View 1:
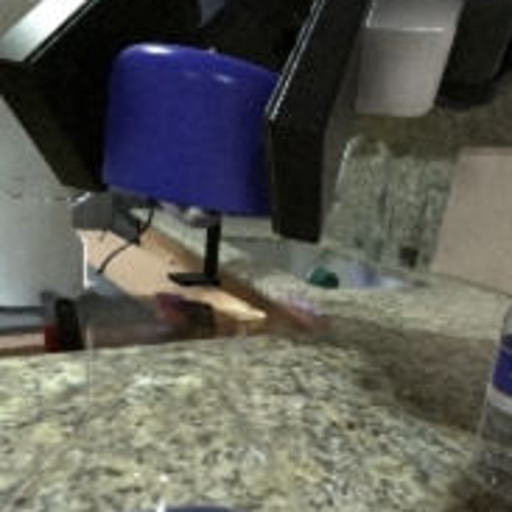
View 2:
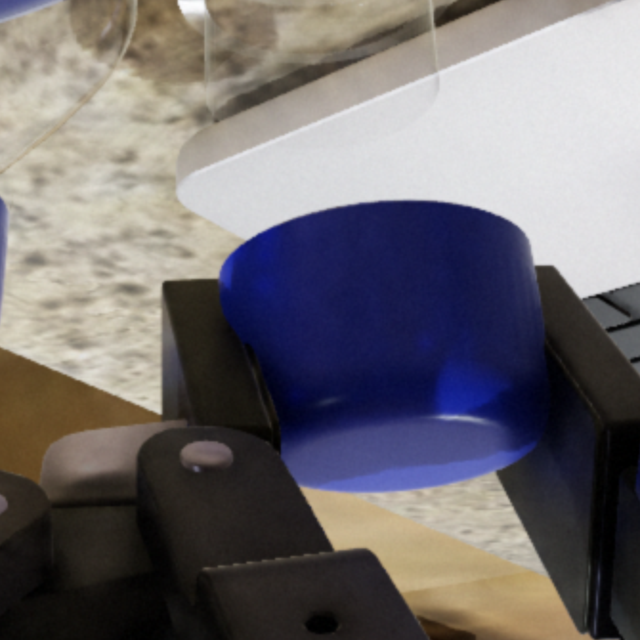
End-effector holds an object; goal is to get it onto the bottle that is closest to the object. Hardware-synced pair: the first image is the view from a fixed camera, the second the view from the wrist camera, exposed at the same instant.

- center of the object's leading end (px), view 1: (207,199)
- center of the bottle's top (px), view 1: (171,324)
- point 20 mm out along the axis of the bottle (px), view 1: (177,209)
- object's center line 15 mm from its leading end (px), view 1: (218,105)
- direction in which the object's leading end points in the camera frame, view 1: [-0.19, 0.95, 0.25]
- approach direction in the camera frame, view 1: [-0.14, 0.96, 0.24]
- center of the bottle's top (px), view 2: (321,93)
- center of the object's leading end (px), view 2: (372,266)
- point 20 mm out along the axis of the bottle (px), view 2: (330,258)
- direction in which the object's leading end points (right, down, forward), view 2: [-0.03, -0.88, 0.47]
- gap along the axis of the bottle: 22 mm
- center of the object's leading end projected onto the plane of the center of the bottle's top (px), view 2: (360,80)
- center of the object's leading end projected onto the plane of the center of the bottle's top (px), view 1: (199,323)
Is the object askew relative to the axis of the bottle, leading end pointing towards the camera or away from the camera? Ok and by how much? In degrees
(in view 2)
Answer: 1° towards
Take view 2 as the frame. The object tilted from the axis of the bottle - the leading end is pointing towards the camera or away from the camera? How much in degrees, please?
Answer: 1° towards
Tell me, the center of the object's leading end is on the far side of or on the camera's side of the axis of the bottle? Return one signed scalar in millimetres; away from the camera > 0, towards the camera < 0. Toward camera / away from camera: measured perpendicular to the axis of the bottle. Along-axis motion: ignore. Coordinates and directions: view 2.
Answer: -2
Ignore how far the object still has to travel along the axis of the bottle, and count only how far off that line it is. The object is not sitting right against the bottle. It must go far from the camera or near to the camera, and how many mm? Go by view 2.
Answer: Far from the camera, by 2 mm.
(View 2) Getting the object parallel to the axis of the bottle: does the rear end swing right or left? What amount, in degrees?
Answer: 3° left
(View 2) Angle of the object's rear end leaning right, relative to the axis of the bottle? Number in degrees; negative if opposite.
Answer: 3
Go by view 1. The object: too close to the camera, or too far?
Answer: Too far
